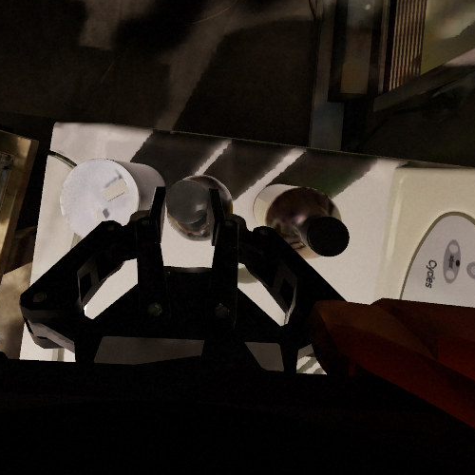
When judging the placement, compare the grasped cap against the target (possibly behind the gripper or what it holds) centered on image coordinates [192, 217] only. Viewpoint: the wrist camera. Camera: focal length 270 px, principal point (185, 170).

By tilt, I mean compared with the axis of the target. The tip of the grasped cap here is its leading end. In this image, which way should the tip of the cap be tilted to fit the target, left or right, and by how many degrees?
Right, 9 degrees

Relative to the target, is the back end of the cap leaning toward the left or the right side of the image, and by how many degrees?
Toward the right side, 9 degrees

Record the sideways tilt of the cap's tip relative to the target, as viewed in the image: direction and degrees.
Left, 9°

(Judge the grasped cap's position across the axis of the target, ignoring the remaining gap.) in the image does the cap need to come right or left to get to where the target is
right

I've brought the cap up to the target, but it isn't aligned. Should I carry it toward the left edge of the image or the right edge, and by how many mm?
The right edge, 4.0 mm

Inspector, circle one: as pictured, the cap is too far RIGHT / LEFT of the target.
Left

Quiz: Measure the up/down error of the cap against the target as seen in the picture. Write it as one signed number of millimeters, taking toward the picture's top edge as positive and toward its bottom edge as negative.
+14.3 mm
